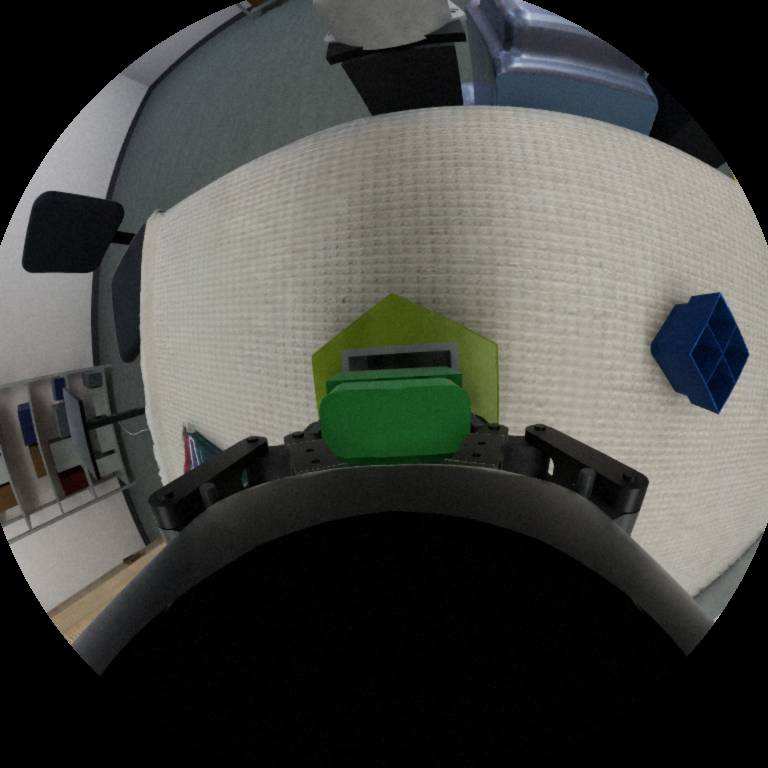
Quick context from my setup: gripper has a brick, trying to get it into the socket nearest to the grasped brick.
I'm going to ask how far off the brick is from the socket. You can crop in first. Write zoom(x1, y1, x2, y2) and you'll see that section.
zoom(280, 300, 480, 500)
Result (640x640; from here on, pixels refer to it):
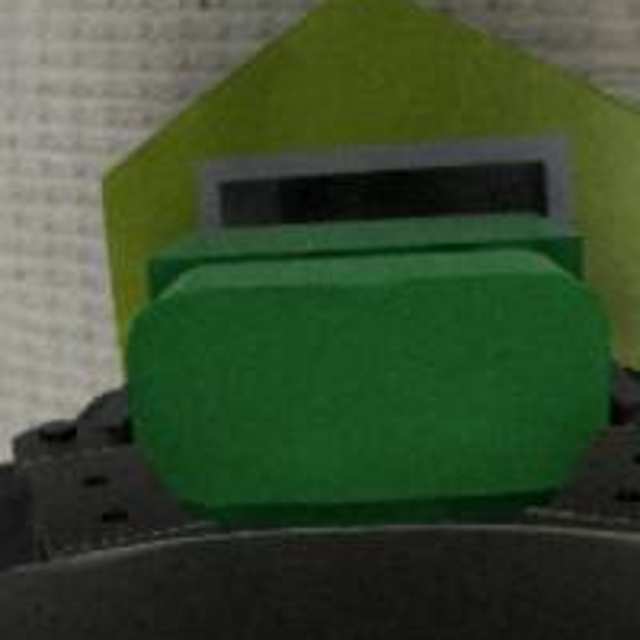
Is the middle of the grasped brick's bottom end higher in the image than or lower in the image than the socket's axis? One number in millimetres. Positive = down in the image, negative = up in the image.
7
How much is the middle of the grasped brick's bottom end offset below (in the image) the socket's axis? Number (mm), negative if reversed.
7
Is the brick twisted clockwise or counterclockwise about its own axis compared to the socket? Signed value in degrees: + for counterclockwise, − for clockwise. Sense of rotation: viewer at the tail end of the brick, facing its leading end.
-1
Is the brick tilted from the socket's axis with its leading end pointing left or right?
Left
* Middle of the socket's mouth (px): (385, 336)
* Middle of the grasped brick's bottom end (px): (370, 386)
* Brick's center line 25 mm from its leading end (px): (372, 431)
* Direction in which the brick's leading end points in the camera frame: [0.03, -0.16, 0.99]
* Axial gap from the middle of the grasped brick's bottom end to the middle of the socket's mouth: 10 mm
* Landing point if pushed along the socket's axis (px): (383, 372)
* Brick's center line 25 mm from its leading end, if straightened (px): (331, 430)
